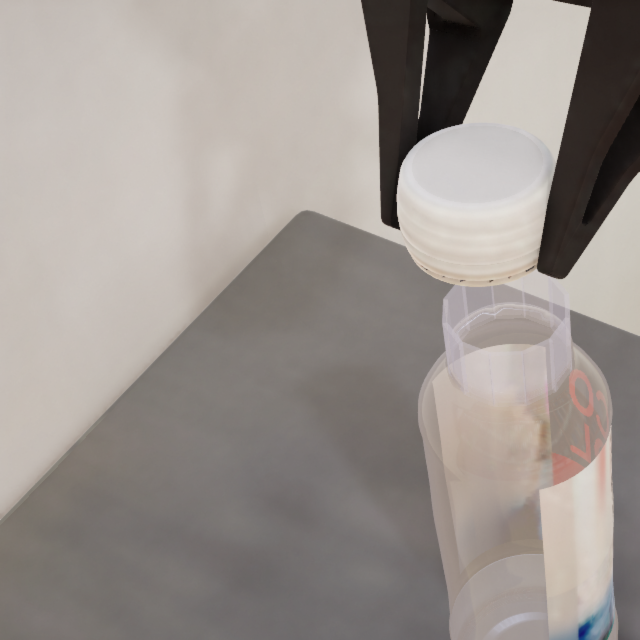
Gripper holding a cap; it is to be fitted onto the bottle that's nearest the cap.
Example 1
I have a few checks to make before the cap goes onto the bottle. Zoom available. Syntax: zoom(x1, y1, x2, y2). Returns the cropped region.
zoom(280, 70, 610, 400)
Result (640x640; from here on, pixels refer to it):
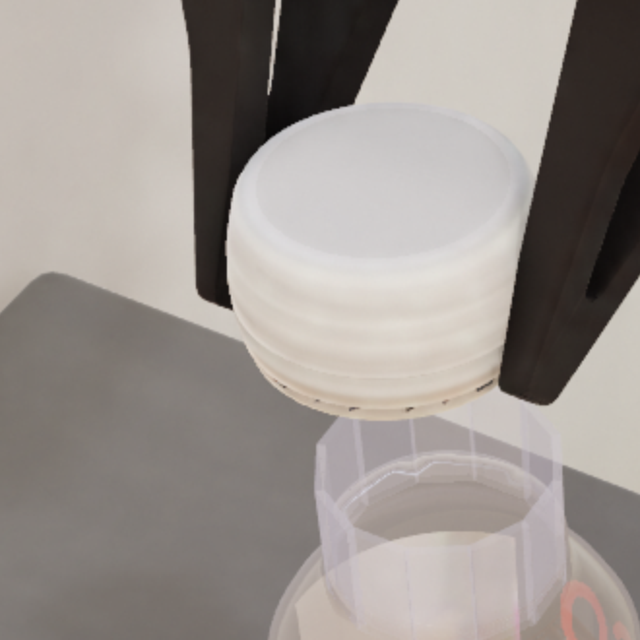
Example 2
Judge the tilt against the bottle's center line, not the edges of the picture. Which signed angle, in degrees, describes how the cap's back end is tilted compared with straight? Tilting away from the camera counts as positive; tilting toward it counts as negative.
+4°
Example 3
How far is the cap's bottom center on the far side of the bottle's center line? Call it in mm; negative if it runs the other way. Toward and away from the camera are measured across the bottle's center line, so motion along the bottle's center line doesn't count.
-4.3
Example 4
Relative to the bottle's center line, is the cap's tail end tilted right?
Yes
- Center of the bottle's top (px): (437,462)
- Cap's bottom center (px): (390,329)
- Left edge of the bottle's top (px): (311,474)
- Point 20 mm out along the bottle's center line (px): (429,362)
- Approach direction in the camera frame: [0.15, 0.68, 0.71]
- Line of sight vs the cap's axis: 51°
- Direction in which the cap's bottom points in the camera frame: [0.11, 0.74, 0.66]
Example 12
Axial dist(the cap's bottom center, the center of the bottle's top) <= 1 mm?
No
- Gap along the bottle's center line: 31.1 mm
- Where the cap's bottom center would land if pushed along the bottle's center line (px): (405,487)
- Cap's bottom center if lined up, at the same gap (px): (424,304)
